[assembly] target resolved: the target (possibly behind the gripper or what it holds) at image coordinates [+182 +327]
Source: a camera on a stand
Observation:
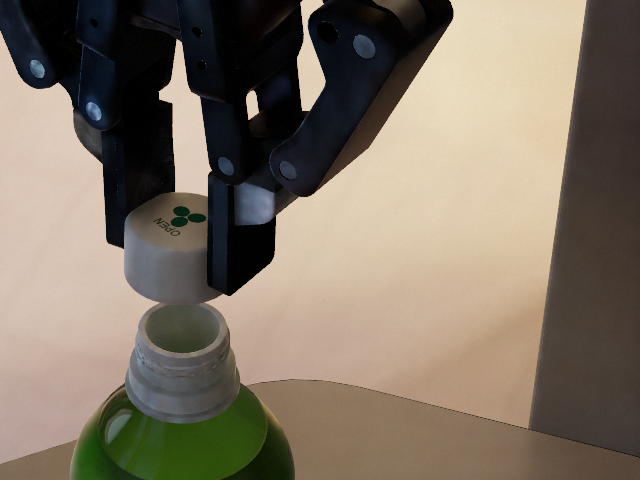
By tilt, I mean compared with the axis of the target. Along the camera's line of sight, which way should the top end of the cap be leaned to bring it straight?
Toward the camera
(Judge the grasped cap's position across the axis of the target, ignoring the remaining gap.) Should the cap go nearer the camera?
No
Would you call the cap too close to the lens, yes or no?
Yes
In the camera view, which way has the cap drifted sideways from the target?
To the left
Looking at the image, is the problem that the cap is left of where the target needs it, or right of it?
It's left of it.
